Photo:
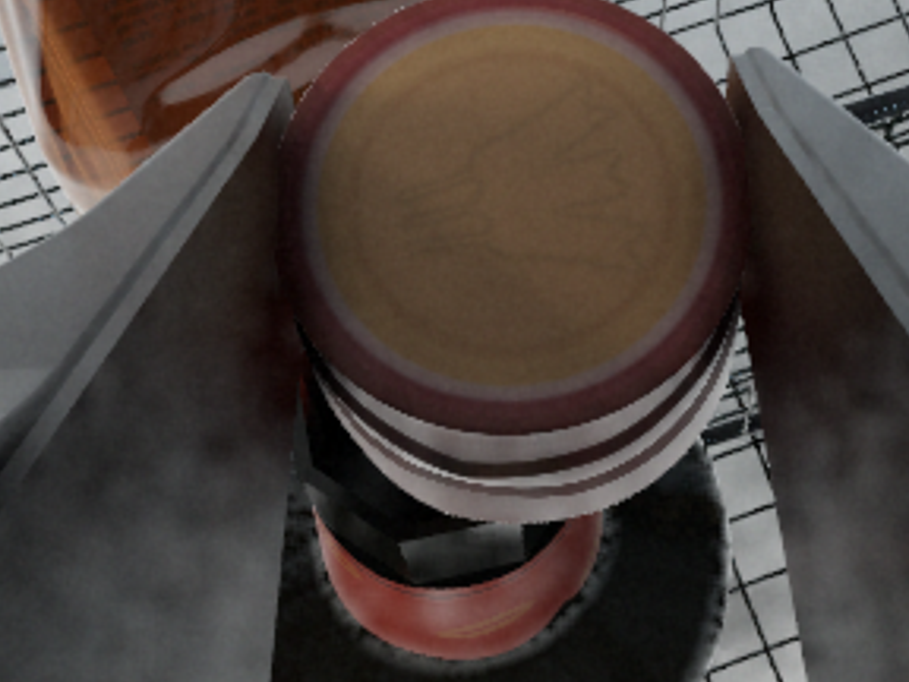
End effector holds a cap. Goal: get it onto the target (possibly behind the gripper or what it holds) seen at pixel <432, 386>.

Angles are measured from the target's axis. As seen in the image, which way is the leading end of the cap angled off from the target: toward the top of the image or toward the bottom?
bottom
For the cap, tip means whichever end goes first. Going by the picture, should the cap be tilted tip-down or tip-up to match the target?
tip-up
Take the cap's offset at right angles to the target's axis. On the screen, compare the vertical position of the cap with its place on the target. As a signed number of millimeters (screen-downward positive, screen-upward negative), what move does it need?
-2 mm
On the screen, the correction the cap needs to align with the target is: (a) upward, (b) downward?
(a) upward
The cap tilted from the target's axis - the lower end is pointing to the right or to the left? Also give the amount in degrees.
1 deg right
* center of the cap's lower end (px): (525, 318)
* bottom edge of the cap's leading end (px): (520, 529)
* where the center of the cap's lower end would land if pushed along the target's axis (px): (532, 405)
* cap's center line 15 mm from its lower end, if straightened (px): (520, 256)
